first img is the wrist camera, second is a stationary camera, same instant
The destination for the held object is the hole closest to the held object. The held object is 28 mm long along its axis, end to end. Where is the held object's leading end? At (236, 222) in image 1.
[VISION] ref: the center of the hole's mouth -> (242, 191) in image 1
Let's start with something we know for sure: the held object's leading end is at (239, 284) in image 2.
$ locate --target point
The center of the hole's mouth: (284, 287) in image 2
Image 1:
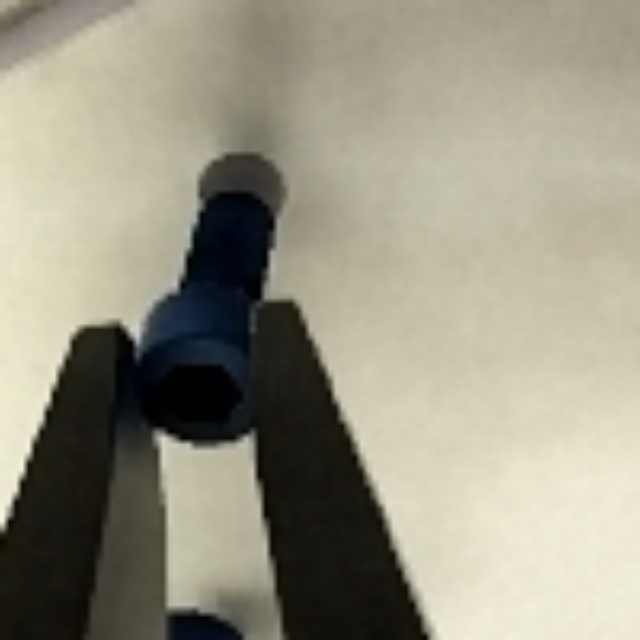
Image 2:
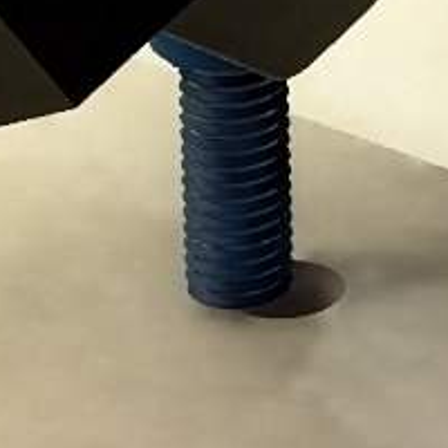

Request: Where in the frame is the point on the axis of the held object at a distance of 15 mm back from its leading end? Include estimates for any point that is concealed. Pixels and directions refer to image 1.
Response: (218, 306)
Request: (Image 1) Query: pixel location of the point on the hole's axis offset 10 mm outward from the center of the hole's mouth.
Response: (231, 247)
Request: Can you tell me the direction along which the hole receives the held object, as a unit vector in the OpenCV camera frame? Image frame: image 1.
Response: [0.10, -0.57, 0.82]
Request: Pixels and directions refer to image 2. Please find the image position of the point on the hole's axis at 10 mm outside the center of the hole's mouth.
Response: (278, 169)
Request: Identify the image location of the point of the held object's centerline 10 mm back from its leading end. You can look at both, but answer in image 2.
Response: (236, 165)
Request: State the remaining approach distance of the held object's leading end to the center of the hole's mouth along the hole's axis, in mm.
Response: 0.7 mm
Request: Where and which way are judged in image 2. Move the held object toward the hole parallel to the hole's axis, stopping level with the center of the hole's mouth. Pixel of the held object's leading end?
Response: (240, 292)
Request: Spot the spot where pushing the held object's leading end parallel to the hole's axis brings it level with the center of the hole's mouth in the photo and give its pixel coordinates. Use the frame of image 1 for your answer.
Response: (237, 218)
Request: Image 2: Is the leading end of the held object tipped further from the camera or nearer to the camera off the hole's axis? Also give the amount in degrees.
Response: 1° nearer
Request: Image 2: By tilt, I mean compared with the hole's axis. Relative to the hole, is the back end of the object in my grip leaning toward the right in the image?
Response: Yes
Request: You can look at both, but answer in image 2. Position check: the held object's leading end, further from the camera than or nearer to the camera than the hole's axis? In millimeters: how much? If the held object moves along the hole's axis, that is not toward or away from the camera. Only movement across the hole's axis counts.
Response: 0.4 mm nearer
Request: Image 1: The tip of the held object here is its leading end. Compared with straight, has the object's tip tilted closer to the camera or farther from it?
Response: Farther from the camera.
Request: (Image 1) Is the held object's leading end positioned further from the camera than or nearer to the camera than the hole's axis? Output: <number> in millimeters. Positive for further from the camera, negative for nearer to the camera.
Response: 3.4
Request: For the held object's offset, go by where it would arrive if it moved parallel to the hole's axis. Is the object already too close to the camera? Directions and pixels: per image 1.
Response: No
